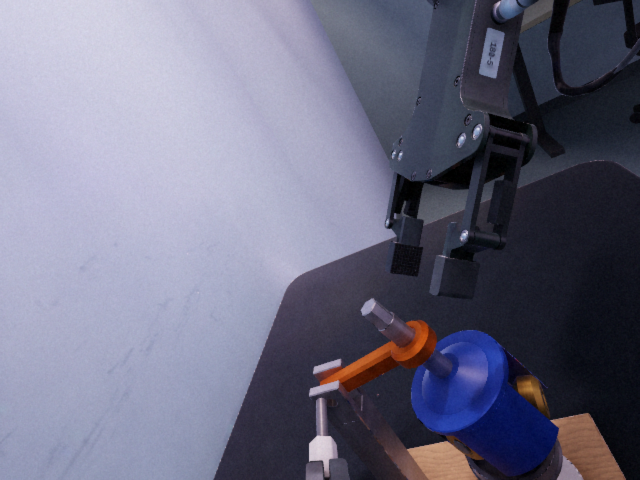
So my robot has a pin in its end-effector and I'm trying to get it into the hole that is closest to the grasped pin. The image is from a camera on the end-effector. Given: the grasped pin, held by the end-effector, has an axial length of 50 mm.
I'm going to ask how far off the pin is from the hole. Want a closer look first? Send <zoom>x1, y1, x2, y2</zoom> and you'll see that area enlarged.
<zoom>270, 380, 370, 480</zoom>
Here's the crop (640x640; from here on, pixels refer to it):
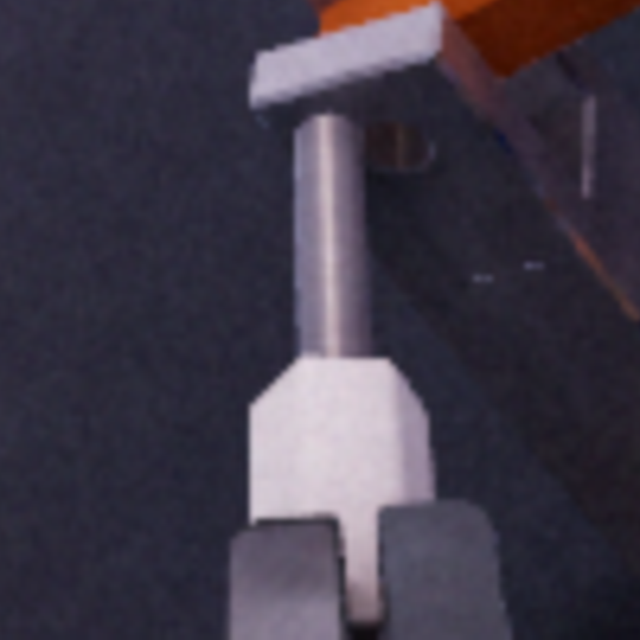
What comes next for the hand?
Swing the pin's back end 9° left and 8° away from the camera, pivoting on its leading end. Shift the pin 0.61 cm right and 0.31 cm away from the camera. Then slide it straight in.
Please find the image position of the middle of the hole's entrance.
x=393, y=147
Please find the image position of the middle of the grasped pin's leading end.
x=327, y=131
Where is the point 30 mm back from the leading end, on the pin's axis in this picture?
x=338, y=431
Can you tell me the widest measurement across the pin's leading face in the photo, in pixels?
66 px
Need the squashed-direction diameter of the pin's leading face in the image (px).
50 px
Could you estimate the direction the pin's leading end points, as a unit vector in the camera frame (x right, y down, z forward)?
[-0.03, -0.39, 0.92]
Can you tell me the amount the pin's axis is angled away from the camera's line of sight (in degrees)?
46°
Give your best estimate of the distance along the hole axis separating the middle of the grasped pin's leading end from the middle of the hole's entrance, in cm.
0.18 cm
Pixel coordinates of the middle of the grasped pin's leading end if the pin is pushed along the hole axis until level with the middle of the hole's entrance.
x=329, y=114
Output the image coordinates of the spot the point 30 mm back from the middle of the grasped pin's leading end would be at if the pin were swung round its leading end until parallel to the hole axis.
x=278, y=458
